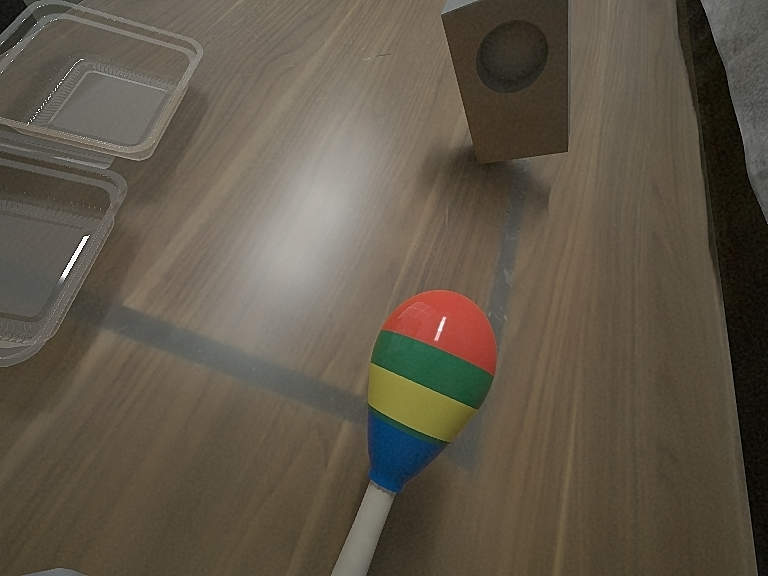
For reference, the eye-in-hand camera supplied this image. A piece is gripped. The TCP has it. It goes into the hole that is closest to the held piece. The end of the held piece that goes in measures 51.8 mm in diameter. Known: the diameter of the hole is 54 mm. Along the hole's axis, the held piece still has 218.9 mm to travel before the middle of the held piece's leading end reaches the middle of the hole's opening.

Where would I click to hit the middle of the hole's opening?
(510, 59)
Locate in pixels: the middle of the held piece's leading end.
(457, 295)
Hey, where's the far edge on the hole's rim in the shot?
(502, 93)
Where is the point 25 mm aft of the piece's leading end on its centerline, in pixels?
(439, 341)
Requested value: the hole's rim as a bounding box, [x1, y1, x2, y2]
[476, 20, 548, 93]
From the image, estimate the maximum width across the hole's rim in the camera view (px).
78
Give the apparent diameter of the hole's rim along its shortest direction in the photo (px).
66
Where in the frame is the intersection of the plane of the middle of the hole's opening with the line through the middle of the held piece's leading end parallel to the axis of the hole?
(515, 54)
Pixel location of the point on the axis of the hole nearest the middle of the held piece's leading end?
(451, 297)
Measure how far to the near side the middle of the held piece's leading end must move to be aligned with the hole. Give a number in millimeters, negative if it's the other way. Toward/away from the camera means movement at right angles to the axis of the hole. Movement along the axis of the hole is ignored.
-4.4
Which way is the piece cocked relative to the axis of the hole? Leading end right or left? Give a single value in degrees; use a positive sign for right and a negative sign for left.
7
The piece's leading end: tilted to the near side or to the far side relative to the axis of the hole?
Near side
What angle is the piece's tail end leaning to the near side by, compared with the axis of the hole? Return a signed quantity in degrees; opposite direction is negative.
-12
